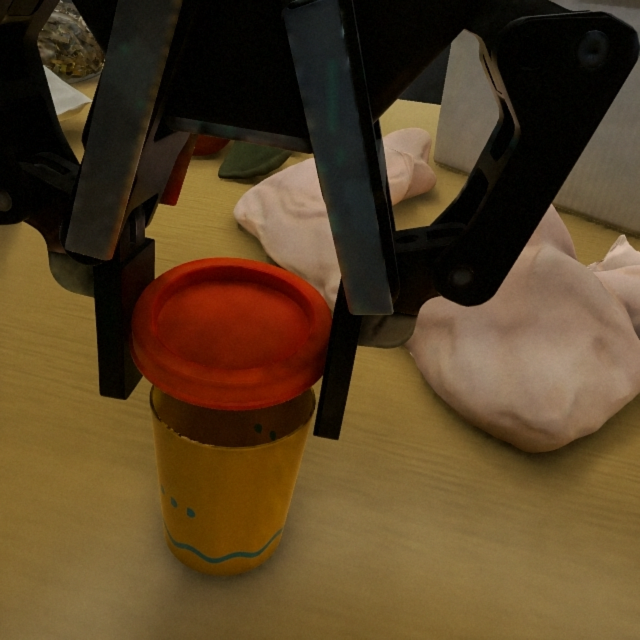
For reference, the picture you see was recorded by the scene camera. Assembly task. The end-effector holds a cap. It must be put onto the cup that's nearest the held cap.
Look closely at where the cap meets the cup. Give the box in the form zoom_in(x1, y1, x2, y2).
zoom_in(30, 170, 370, 510)
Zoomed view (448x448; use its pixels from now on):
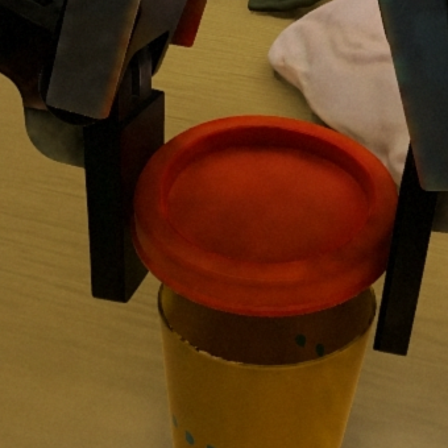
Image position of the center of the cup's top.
(268, 293)
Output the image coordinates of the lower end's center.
(269, 217)
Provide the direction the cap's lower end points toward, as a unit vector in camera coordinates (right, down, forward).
[-0.08, 0.76, 0.64]
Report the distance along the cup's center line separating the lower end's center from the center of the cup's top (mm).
19
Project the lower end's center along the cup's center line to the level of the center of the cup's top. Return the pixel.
(267, 295)
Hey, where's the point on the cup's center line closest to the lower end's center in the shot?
(269, 216)
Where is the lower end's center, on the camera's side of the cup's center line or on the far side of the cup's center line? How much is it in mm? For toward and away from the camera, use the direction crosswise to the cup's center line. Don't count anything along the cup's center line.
0 mm
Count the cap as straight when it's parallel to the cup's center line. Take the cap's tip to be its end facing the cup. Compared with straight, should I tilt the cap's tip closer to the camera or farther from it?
Closer to the camera.
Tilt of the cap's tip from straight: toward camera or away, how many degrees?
Away, 9°
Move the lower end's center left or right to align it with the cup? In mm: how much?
0 mm
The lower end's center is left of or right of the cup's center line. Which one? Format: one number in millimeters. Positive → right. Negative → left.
0
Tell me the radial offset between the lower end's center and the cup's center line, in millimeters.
0
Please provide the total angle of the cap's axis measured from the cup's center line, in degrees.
9
